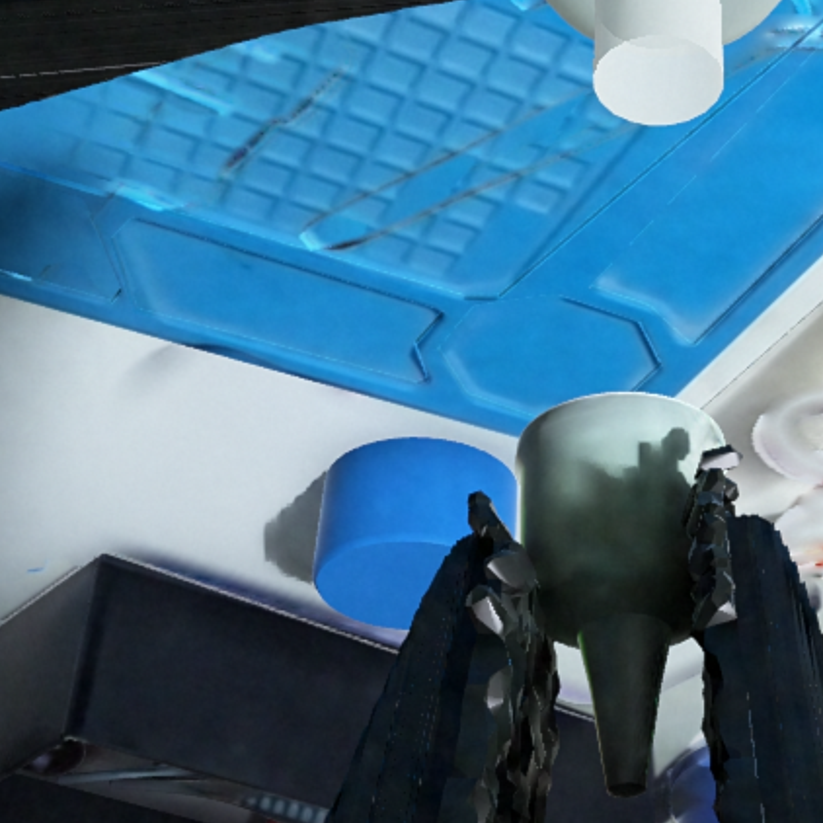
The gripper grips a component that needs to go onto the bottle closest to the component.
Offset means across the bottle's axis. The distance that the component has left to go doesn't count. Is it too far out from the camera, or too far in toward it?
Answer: Too far out from the camera, 2 mm.
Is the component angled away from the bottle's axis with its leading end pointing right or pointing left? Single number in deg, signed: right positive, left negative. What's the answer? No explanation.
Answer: -1
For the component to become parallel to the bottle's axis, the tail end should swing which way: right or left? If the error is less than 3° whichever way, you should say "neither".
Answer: neither
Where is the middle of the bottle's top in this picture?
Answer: (658, 81)
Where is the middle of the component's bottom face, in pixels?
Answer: (621, 450)
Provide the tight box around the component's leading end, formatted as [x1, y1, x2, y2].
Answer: [515, 391, 726, 504]
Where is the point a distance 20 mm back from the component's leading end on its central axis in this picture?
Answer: (627, 728)
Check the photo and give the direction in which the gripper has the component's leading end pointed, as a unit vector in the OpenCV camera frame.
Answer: [-0.06, -0.74, 0.67]
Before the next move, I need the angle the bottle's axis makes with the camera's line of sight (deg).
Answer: 46°
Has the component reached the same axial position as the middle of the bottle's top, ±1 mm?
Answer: No
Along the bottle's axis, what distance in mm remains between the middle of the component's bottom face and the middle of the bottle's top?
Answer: 34 mm
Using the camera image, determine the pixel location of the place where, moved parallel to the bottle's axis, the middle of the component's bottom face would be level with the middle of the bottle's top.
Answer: (622, 98)
